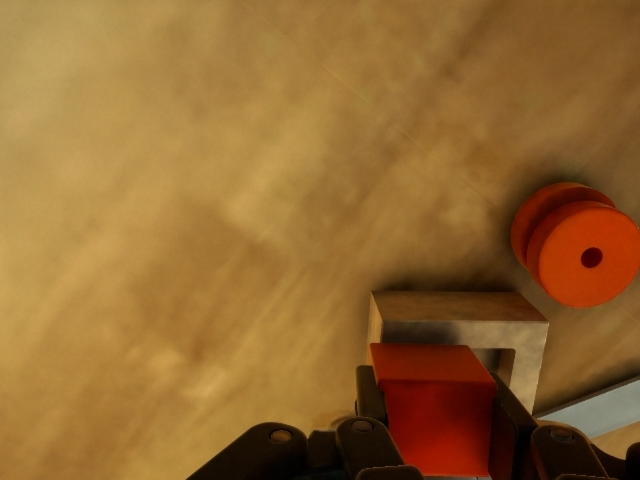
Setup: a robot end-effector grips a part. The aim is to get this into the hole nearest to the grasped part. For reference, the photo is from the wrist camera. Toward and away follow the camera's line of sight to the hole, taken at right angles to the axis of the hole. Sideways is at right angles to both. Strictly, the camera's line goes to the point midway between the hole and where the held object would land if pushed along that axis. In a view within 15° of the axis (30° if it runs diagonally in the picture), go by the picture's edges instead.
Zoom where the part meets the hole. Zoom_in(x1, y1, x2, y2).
zoom_in(260, 120, 620, 480)
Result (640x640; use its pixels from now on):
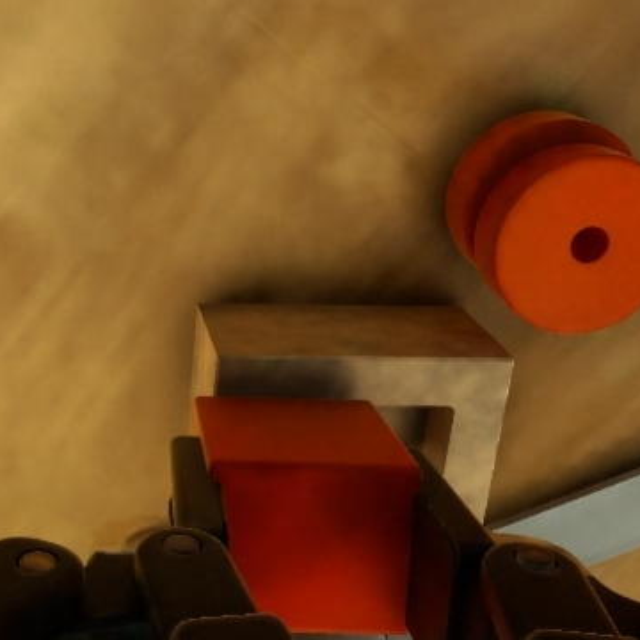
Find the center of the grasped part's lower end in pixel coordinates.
[279, 468]
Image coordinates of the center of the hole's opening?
[346, 482]
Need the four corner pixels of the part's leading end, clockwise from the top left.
[193, 393], [371, 398], [363, 542], [189, 536]
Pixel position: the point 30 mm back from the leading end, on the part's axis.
[308, 544]
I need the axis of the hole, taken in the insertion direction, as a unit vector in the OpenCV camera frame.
[-0.05, -0.31, 0.95]
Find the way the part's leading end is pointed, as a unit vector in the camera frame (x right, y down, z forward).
[0.03, -0.13, 0.99]
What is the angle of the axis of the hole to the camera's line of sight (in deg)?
37.8 deg
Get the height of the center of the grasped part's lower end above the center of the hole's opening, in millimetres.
4.5 mm
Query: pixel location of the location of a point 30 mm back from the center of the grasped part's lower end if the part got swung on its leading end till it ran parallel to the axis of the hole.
[322, 575]
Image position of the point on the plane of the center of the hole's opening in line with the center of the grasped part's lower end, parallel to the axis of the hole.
[273, 455]
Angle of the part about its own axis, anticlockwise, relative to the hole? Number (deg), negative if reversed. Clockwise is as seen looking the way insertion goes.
1.1
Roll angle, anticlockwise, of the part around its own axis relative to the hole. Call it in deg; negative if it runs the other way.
1.1
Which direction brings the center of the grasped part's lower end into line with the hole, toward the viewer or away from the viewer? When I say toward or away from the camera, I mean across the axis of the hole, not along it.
away
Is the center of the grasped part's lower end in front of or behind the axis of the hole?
in front
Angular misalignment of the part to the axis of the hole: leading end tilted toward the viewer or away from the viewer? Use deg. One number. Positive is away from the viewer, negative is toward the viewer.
11.6
